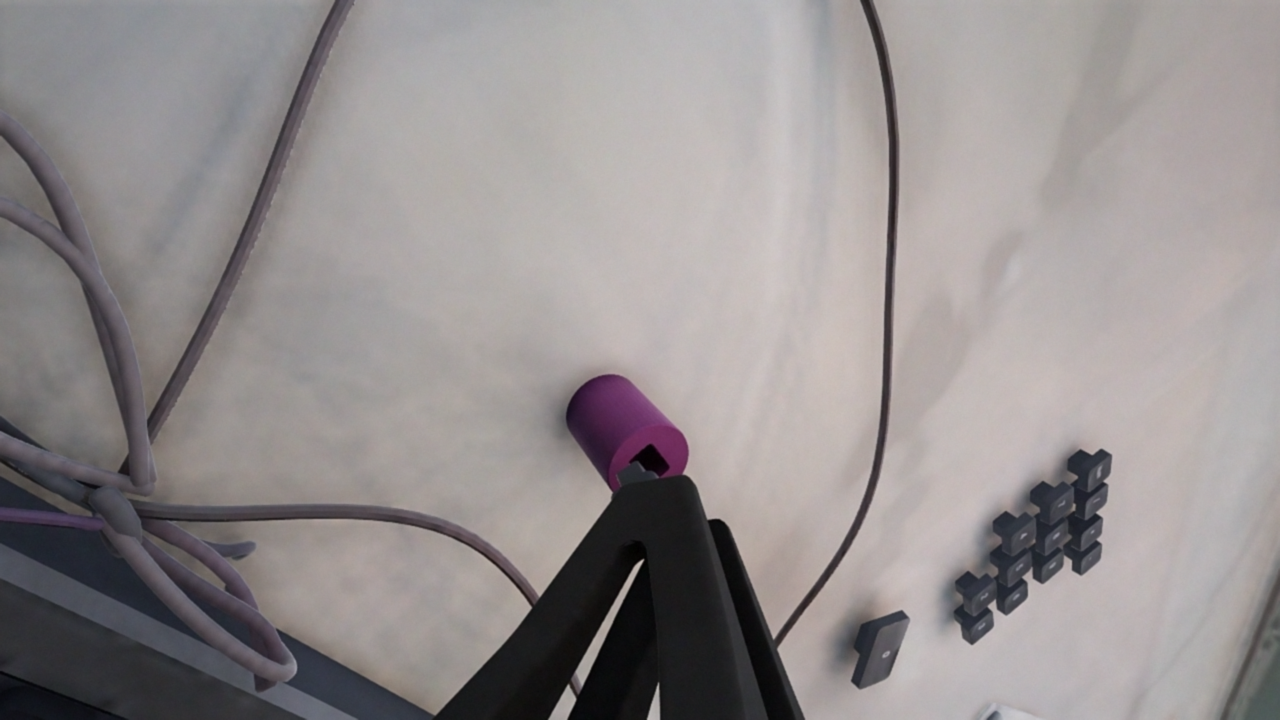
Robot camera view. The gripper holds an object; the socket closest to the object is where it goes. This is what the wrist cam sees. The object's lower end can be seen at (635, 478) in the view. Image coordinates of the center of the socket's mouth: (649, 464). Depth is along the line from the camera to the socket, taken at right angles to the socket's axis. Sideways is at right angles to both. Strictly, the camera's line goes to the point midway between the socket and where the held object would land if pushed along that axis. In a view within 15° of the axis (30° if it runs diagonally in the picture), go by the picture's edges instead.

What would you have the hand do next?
Tilt the object's back end 9° to the right, pivoting on its leading end. Move the object 4.2 mm to the right and 4.3 mm away from the viewer. Then guide it straight in.
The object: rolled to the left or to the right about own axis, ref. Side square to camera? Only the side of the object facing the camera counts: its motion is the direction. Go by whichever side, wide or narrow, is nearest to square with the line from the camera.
Left
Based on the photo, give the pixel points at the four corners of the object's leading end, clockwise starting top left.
(614, 474), (636, 459), (655, 482), (634, 496)
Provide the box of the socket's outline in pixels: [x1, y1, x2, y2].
[627, 442, 671, 487]
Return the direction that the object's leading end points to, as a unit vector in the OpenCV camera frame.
[-0.31, -0.49, 0.81]
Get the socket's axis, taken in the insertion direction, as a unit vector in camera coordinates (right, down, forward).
[-0.44, -0.40, 0.81]
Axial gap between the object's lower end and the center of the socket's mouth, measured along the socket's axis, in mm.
4.9 mm
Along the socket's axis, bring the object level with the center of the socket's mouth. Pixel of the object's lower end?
(625, 466)
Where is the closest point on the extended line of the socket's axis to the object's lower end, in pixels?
(659, 477)
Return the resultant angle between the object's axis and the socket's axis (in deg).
9°
